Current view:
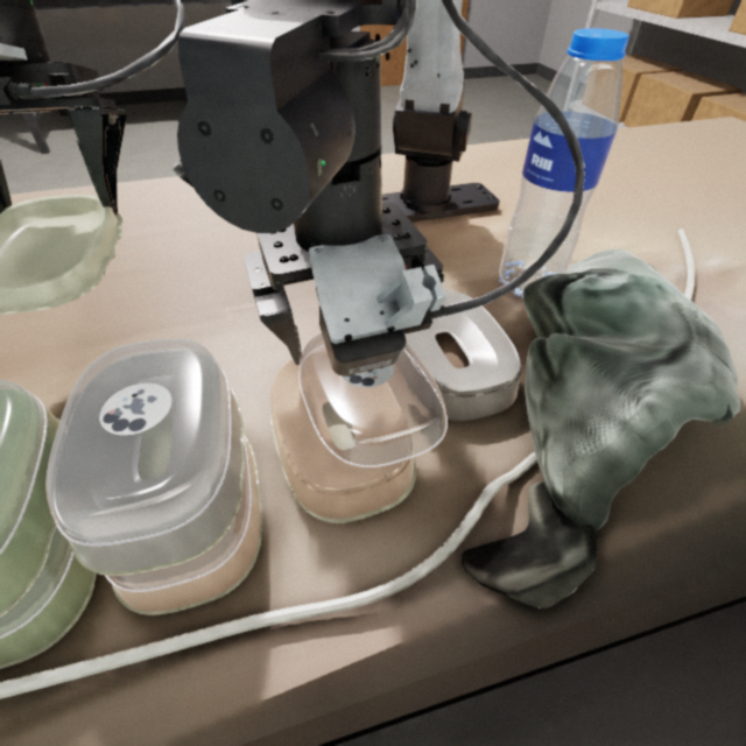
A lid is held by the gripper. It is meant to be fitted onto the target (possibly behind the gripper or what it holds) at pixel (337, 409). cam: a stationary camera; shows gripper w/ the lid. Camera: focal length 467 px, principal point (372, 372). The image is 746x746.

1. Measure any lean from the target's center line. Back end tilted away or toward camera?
away

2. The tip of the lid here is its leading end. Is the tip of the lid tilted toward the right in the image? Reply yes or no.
yes

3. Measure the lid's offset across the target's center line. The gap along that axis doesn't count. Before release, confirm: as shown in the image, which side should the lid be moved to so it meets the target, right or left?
Left

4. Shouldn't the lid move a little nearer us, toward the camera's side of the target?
Yes
